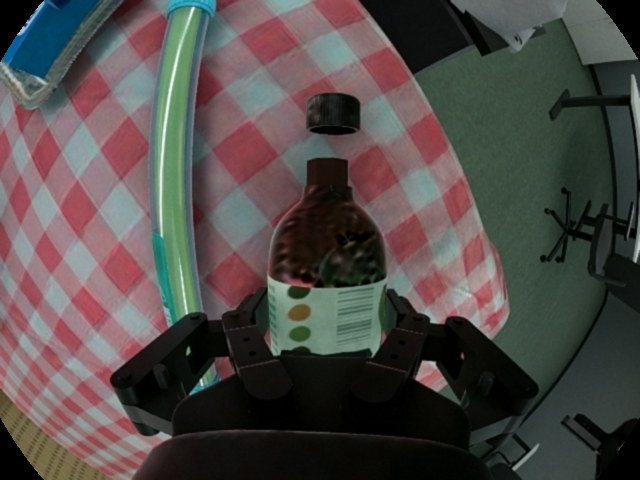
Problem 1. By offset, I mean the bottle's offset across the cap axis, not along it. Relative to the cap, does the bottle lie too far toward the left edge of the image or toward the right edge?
It lies too far toward the left edge.

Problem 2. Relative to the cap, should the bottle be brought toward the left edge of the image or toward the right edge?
It should be brought toward the right edge.

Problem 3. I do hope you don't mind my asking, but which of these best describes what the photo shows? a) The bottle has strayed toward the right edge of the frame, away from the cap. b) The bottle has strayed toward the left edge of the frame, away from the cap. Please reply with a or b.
b

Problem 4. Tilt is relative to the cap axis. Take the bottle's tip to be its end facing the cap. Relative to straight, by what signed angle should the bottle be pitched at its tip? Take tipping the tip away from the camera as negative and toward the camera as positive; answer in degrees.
+8°

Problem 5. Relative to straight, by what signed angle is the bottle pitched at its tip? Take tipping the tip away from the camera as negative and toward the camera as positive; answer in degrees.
-8°
